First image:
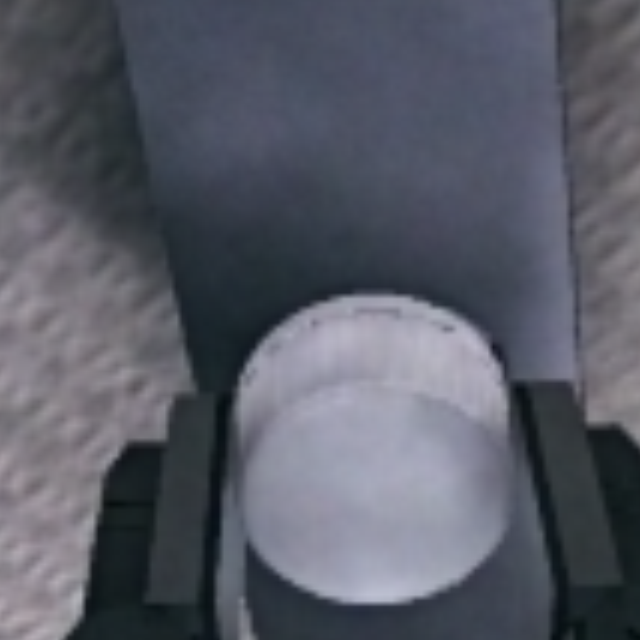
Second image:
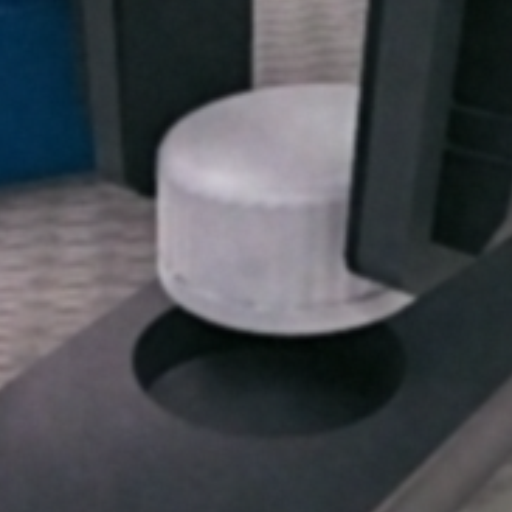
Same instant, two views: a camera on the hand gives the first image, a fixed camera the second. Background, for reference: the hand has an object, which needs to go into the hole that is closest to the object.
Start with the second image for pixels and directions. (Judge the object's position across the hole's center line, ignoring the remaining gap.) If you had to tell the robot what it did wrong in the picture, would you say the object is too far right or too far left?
I'd say it's too far right.
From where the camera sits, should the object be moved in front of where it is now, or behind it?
in front
